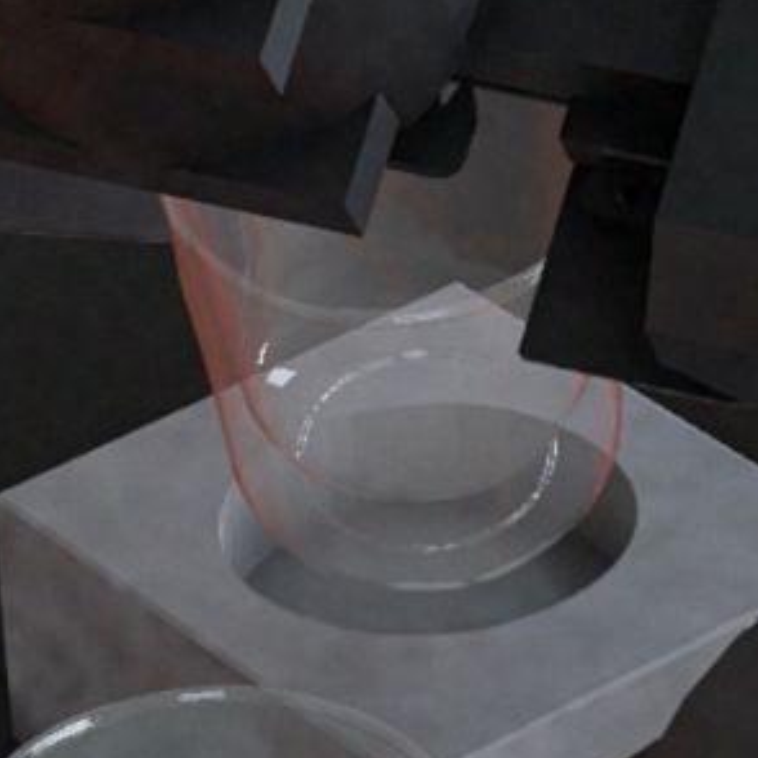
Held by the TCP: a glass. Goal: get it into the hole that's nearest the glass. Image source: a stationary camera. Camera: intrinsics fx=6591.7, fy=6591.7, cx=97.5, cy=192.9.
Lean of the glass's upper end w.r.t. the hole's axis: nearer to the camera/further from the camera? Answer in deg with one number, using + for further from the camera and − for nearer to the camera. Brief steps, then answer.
If it were straight, the glass would be seen about 57° from end-on
It's seen about 39° from end-on
Its upper end leans 57 - 39 = 18° nearer to the camera, so its bottom points further from the camera
Final answer: -18
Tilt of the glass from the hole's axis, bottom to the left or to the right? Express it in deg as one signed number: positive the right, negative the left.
2
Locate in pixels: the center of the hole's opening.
x=426, y=516
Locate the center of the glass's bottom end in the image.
x=427, y=453
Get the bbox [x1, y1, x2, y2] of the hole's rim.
[218, 403, 638, 635]
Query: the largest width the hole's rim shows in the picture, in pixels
419 px
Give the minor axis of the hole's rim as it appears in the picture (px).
230 px
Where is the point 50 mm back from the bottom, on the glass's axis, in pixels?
x=396, y=183
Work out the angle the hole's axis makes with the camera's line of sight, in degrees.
56°
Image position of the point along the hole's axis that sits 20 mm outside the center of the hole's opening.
x=419, y=379
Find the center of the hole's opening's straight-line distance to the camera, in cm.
81.0 cm
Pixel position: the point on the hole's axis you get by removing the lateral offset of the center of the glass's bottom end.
x=423, y=459
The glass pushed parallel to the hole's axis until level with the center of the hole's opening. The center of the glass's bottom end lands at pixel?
x=430, y=510
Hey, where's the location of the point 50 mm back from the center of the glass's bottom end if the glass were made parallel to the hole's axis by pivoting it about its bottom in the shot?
x=409, y=100
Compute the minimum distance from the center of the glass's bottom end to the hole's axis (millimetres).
1.4 mm
